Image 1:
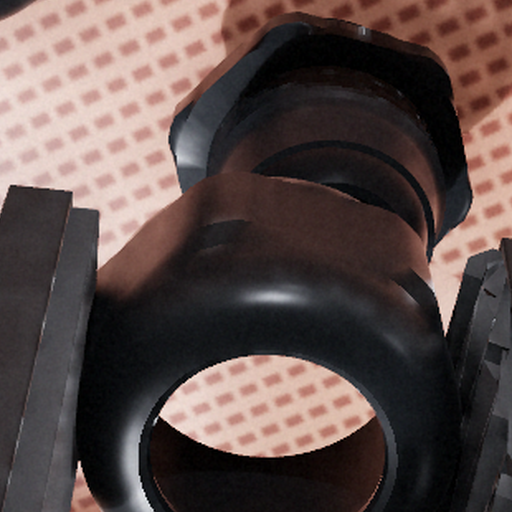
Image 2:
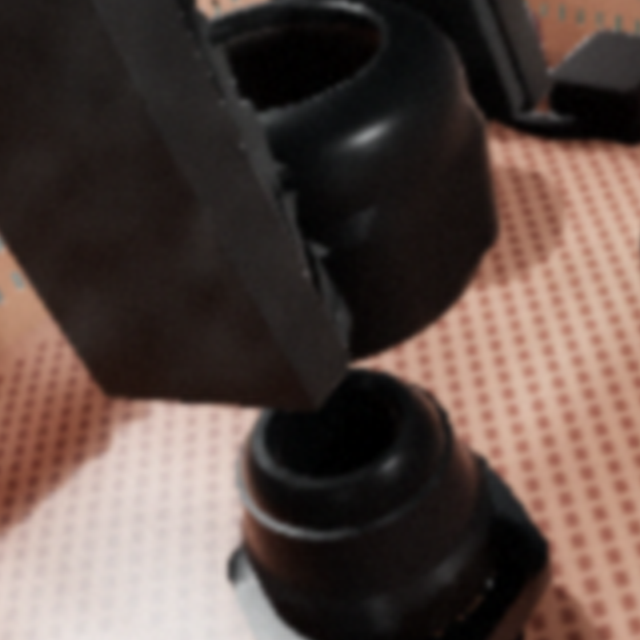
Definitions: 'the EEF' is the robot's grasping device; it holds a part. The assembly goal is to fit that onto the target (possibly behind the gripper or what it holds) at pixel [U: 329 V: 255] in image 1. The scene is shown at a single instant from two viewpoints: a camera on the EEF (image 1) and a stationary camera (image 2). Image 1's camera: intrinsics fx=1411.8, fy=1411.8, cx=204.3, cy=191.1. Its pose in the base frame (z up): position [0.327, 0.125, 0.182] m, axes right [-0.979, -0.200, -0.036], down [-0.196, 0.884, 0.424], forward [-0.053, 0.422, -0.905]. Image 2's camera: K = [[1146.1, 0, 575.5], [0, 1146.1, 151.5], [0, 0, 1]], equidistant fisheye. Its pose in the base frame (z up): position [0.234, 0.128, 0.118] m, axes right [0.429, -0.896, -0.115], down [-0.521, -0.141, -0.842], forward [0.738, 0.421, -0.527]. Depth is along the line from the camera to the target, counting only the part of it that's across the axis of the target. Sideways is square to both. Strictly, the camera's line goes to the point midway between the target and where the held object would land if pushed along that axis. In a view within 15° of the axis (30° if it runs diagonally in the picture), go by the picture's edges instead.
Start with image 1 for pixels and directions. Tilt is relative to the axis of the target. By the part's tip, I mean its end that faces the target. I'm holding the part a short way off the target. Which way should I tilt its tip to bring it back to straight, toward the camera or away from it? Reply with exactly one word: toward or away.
toward
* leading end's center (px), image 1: (266, 330)
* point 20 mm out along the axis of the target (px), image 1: (337, 338)
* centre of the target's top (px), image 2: (332, 424)
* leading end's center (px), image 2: (320, 260)
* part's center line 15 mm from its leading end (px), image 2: (291, 148)
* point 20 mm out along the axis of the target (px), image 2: (287, 293)
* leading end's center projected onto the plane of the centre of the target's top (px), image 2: (357, 379)
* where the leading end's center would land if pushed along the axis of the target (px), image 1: (265, 254)
